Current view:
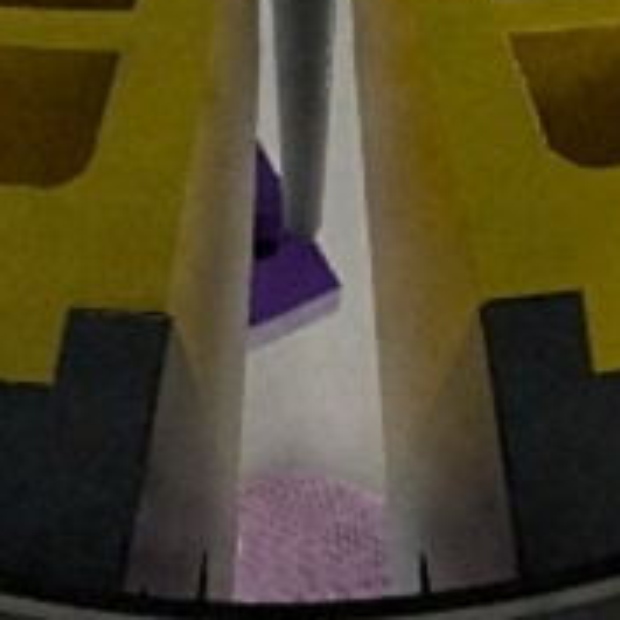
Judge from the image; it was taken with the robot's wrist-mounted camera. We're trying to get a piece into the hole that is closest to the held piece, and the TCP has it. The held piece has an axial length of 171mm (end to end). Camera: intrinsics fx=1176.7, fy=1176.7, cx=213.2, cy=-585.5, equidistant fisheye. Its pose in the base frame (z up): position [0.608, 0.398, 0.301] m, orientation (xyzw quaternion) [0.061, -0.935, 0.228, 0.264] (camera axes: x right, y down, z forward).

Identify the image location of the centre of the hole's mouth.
(258, 235)

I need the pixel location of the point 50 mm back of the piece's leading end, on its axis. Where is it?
(303, 155)

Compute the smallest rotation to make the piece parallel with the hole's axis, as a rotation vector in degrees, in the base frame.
[-1, 1, 1]

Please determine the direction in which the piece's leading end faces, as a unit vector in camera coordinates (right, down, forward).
[0.06, 0.79, 0.61]

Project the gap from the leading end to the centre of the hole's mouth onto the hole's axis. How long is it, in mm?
Unclear when looking along the axis: probably 0 to 17 mm. A side view would settle it.

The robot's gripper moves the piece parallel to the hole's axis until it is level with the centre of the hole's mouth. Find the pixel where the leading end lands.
(303, 228)

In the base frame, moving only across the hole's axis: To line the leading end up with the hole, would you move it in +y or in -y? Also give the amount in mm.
+y, 1.3 mm

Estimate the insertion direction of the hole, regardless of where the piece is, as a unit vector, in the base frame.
[-0.54, 0.40, -0.74]

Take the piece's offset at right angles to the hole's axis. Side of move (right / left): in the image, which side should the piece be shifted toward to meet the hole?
Left

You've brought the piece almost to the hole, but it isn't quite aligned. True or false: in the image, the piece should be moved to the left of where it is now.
True

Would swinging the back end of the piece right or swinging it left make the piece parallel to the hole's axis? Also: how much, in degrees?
Left, 1°

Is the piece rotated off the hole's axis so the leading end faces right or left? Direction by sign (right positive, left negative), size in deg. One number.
-1

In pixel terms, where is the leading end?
(303, 224)

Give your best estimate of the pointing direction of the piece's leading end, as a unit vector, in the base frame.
[-0.52, 0.43, -0.74]

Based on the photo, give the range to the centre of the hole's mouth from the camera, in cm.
24.3 cm

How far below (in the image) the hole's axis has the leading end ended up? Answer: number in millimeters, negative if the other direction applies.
-1.2

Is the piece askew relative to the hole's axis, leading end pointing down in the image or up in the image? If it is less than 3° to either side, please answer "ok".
ok

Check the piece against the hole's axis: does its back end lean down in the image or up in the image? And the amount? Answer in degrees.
Up, 1°
